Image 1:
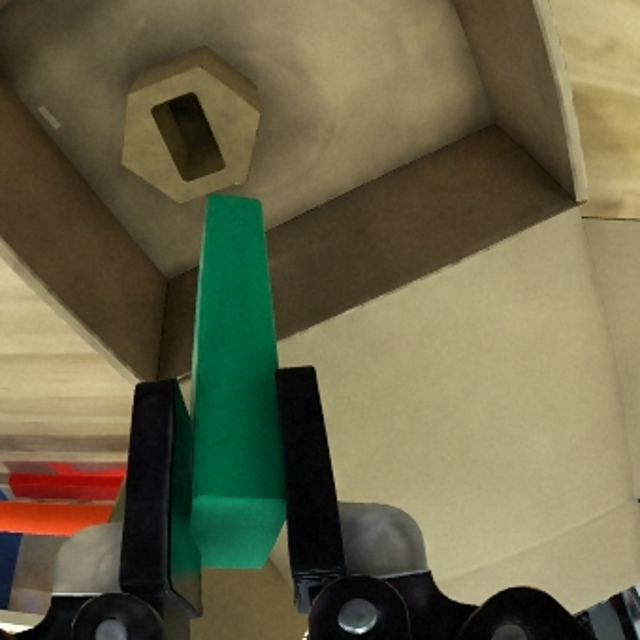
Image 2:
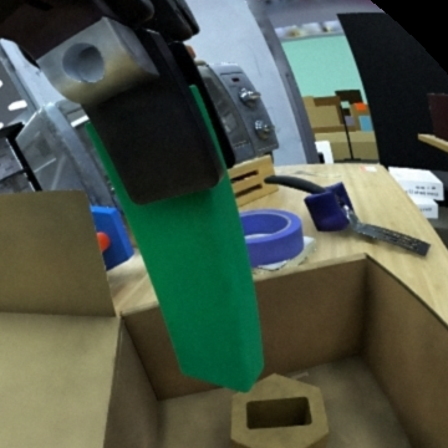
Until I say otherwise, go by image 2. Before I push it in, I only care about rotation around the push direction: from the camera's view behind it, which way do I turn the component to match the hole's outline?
Counterclockwise

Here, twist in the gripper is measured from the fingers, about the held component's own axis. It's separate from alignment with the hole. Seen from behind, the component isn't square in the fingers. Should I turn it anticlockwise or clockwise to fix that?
anticlockwise

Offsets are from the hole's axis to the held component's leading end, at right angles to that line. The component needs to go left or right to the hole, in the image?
Right

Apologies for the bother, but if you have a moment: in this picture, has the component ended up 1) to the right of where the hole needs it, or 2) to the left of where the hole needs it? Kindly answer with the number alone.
2

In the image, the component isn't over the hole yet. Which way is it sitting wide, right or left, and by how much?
Left, 21.6 mm
